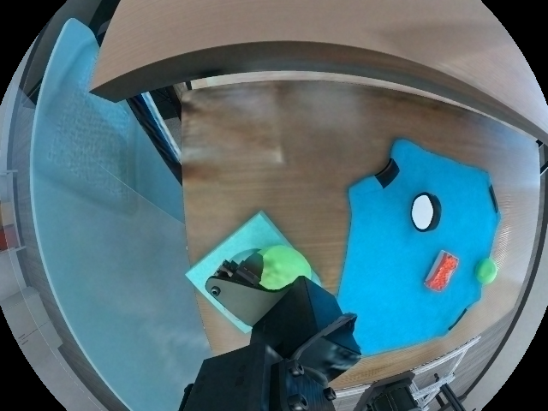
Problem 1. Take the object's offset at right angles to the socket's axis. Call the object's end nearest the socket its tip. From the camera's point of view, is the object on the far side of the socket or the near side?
The near side
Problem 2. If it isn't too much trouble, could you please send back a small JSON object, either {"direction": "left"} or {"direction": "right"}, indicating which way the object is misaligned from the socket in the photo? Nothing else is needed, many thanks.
{"direction": "right"}
